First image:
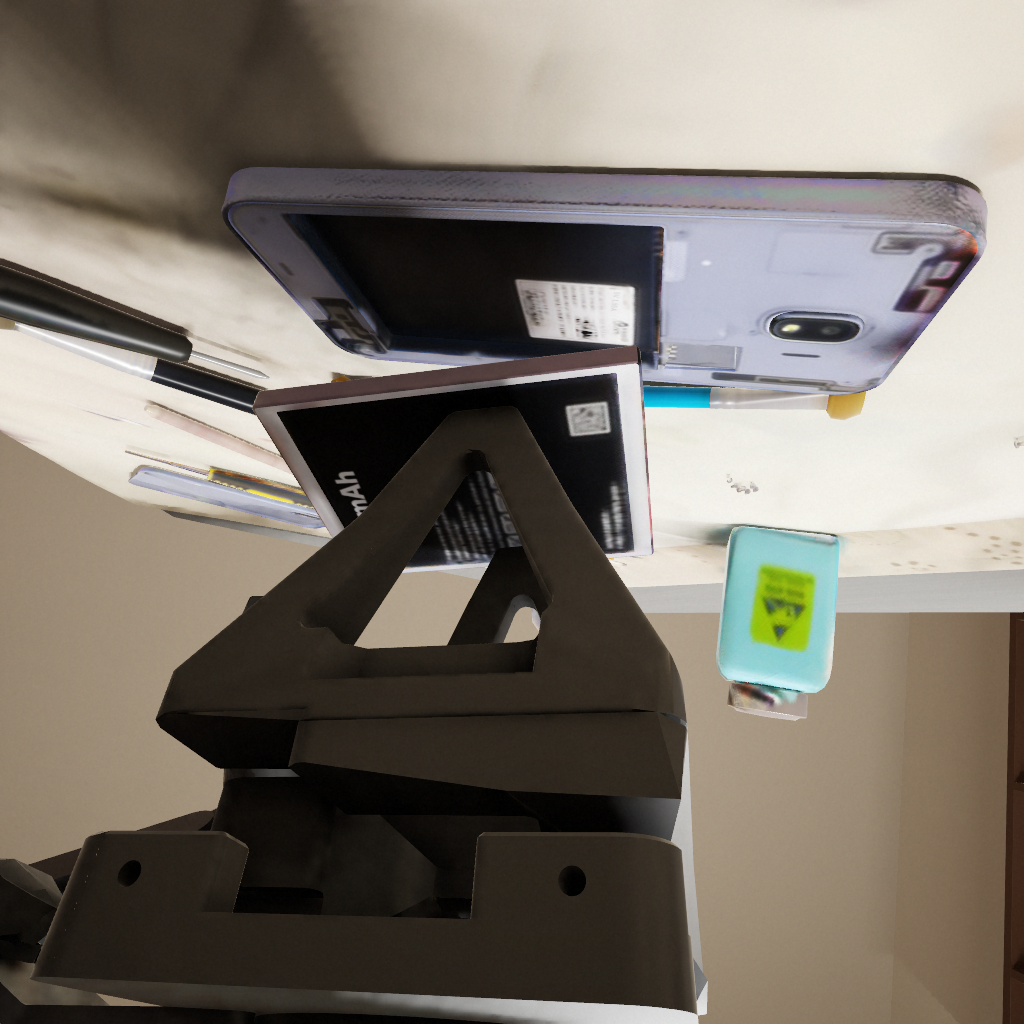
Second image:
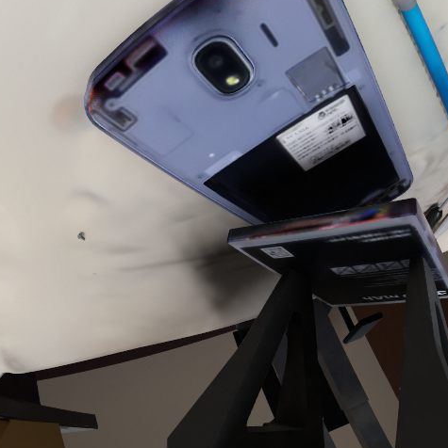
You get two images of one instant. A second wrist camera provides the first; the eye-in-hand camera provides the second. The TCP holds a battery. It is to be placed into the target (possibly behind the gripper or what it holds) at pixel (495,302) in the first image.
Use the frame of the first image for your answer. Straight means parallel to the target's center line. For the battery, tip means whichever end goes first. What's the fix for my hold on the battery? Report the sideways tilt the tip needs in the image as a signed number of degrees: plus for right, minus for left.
2.8°

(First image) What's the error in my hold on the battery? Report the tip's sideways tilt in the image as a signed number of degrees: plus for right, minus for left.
-2.8°

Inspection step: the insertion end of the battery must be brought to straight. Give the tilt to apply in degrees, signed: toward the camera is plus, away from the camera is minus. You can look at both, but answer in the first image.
27.8°

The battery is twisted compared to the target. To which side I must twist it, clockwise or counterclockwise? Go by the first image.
Clockwise

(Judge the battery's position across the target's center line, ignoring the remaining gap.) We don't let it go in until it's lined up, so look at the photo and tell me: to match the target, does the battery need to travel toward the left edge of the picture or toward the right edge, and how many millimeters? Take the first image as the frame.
Toward the left edge, 1.9 mm

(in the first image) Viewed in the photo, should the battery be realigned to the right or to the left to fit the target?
Left
